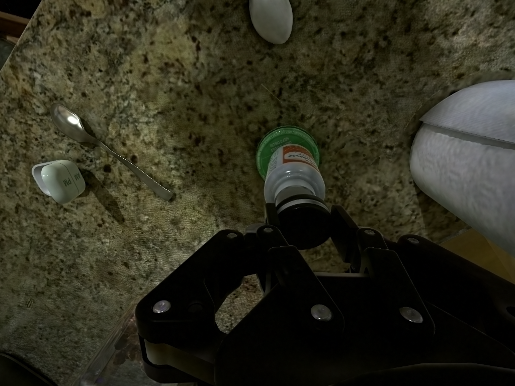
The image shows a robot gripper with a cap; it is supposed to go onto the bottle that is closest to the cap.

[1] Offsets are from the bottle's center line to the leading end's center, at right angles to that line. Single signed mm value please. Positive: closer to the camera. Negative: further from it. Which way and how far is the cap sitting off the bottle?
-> -4.9
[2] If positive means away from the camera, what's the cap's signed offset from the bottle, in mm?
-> +4.9 mm
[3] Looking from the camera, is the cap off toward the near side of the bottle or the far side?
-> Far side
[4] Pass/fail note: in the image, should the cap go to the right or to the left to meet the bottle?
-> To the left
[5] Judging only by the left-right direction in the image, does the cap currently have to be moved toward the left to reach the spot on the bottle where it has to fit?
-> Yes
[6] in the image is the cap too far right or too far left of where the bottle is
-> too far right
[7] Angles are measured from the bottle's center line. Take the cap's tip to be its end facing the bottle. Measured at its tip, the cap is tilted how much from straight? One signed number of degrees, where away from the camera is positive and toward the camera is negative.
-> -14°
